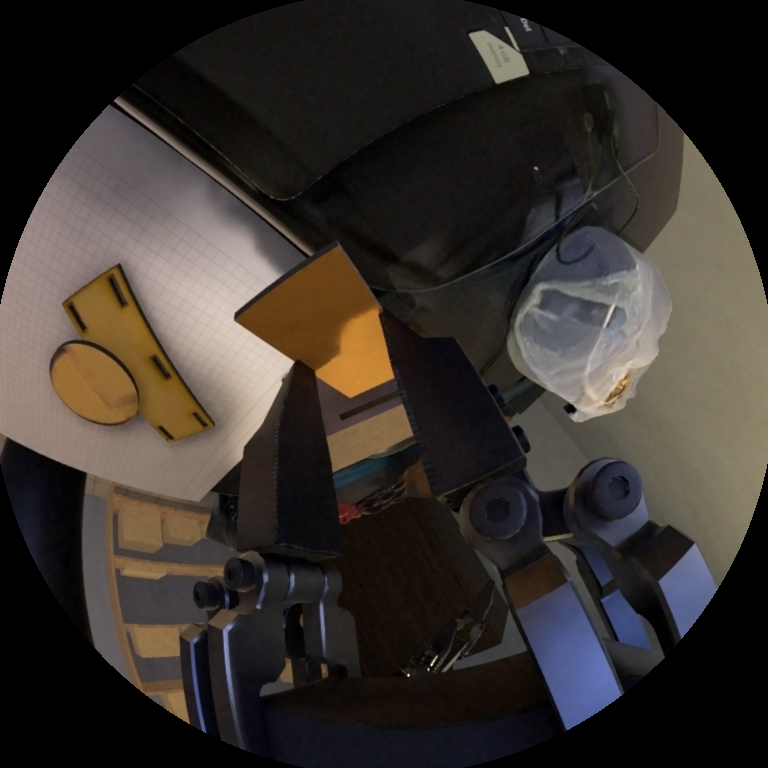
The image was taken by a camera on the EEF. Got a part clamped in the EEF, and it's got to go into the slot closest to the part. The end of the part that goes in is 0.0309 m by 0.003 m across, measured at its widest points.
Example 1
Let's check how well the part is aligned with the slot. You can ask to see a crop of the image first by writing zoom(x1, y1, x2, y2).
zoom(170, 140, 520, 490)
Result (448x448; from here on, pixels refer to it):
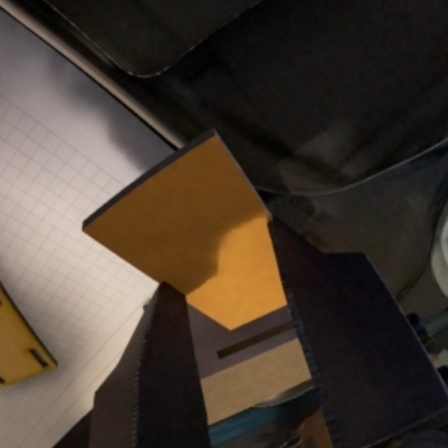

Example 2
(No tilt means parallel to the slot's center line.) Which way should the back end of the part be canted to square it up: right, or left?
It should be canted right.

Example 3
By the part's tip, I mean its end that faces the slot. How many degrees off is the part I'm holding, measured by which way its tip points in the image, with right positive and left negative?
22°

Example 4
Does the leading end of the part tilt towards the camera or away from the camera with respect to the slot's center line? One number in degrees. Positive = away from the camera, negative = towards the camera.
15

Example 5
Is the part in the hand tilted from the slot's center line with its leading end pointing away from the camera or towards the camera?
Away

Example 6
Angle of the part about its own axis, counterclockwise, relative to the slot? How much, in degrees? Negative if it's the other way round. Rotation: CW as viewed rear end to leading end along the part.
-13

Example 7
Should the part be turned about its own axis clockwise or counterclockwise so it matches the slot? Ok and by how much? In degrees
Counterclockwise, 13°

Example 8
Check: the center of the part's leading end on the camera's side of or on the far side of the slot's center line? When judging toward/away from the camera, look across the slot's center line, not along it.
Camera's side

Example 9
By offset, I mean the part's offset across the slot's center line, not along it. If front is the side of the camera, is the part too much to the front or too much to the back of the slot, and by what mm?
Too much to the front, 2.0 mm.

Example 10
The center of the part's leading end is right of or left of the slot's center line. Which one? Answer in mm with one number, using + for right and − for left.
5.5

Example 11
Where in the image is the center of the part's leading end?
(272, 307)

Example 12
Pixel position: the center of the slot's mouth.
(257, 338)

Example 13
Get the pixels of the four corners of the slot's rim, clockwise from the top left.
(215, 351), (293, 319), (298, 325), (219, 359)

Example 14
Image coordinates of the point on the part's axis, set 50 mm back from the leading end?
(178, 213)

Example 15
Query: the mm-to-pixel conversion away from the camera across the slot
2.2

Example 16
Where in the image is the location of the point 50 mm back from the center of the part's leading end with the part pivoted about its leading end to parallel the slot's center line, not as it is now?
(267, 157)

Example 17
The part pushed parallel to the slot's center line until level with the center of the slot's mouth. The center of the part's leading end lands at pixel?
(273, 342)

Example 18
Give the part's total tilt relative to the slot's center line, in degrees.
27°
